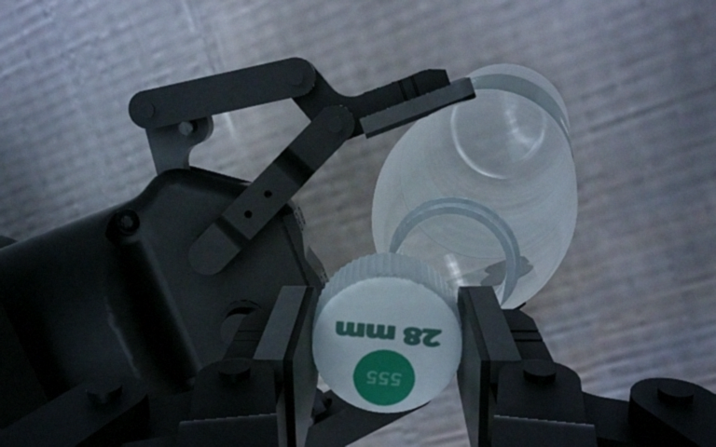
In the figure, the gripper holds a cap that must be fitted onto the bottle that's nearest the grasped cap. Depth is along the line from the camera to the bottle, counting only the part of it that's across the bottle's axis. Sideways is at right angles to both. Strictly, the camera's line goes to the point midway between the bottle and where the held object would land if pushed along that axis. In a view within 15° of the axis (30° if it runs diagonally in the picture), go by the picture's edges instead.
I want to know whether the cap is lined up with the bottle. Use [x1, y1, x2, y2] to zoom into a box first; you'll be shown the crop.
[230, 77, 600, 447]
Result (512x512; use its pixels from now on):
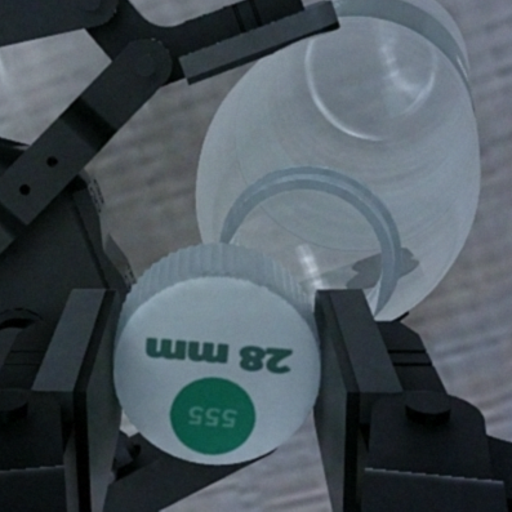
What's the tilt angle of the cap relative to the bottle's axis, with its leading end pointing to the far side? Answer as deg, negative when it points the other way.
5
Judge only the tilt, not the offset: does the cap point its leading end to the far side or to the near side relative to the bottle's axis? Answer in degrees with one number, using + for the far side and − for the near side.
5
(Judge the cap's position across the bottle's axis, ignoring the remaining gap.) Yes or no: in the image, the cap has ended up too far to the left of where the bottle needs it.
Yes
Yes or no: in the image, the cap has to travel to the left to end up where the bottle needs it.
No
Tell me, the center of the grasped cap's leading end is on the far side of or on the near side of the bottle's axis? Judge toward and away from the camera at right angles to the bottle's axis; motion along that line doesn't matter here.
Far side
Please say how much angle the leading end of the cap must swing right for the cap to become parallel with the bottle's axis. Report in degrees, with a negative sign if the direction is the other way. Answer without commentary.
11
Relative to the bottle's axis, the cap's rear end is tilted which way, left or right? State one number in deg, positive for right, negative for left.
11
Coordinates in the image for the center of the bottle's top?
[296, 287]
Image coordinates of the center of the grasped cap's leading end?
[216, 336]
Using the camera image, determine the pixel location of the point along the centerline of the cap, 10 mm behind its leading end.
[217, 362]
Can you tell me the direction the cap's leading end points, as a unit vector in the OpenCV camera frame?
[0.03, -0.26, 0.96]
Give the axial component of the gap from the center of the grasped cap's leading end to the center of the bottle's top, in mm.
11.3 mm
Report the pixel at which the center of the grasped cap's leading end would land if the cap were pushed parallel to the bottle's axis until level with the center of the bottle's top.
[230, 310]
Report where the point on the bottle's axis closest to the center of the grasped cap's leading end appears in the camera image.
[286, 312]
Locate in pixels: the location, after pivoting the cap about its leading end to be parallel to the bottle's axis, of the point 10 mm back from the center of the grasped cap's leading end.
[202, 362]
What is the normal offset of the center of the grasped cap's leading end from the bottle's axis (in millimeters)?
11.9 mm
